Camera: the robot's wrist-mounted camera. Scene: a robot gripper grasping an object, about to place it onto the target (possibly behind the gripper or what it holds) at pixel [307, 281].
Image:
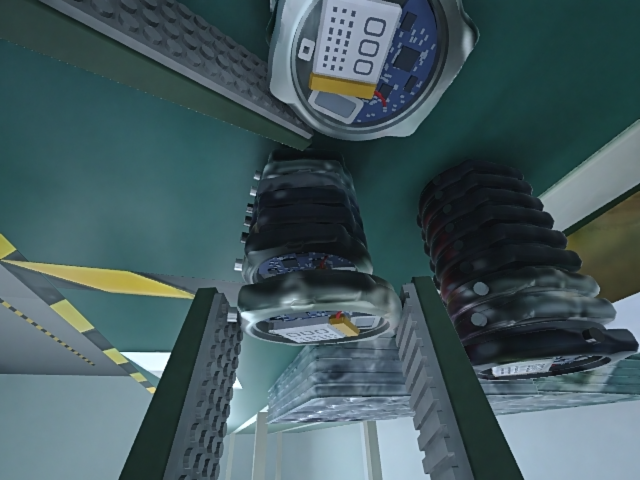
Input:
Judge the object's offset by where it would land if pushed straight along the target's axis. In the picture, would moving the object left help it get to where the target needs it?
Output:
Yes
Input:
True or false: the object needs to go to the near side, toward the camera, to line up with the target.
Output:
False
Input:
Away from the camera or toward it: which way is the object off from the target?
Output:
toward
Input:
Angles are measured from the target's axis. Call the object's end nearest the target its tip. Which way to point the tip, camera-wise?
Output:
Away from the camera.
